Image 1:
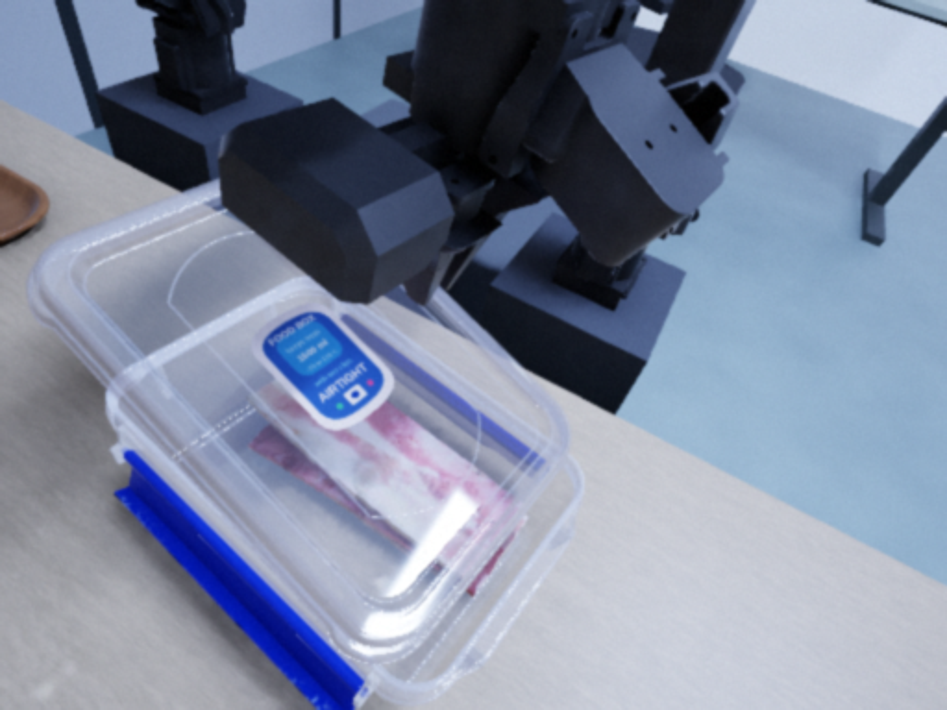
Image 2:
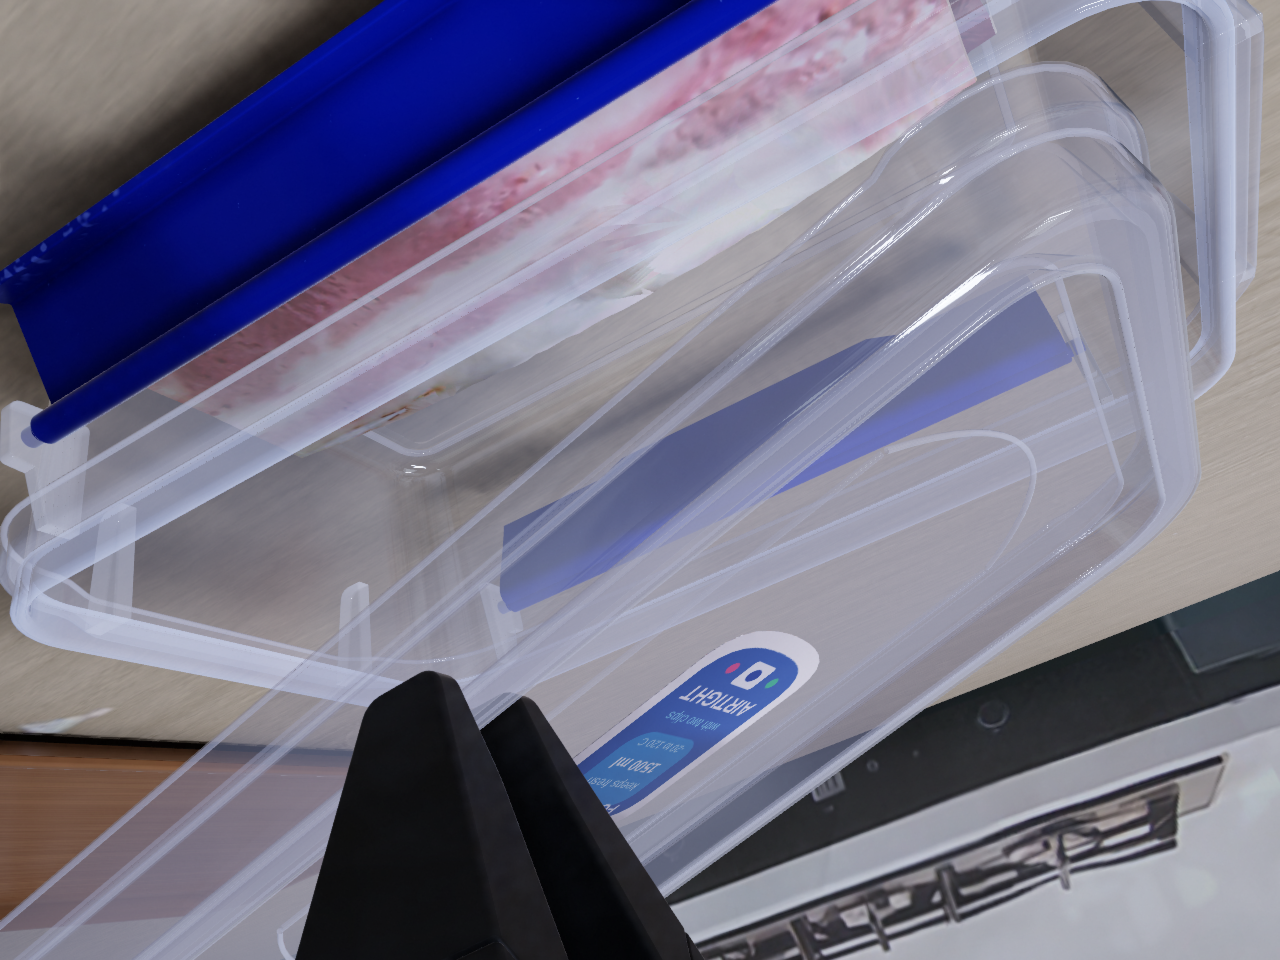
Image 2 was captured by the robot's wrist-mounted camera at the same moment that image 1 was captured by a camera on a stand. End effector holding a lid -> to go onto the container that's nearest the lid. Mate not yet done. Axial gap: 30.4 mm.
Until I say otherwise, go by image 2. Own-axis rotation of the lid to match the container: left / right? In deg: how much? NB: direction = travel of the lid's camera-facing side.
0°
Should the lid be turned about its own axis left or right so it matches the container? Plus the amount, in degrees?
0°
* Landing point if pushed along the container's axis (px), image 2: (598, 529)
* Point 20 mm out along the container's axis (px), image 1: (352, 406)
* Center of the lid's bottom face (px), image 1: (328, 372)
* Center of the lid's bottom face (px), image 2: (637, 682)
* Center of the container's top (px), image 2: (668, 496)
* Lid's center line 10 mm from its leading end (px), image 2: (664, 730)
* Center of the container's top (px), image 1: (351, 432)
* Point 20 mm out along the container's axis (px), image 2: (698, 595)
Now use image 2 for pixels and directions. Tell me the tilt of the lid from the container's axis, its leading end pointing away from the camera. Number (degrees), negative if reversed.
6
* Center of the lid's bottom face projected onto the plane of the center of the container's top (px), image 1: (329, 413)
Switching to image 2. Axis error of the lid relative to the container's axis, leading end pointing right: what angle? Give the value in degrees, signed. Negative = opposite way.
-15
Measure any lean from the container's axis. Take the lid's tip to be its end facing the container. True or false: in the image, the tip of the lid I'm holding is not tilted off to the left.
False
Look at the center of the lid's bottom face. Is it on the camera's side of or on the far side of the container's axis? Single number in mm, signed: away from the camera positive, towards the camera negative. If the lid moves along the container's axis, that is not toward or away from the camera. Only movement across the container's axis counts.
5.7
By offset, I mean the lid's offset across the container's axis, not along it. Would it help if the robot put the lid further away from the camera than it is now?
No
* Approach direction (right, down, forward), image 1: [-0.18, 0.66, 0.73]
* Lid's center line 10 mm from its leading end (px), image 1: (332, 361)
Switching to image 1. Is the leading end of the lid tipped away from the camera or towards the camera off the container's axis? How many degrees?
11° away
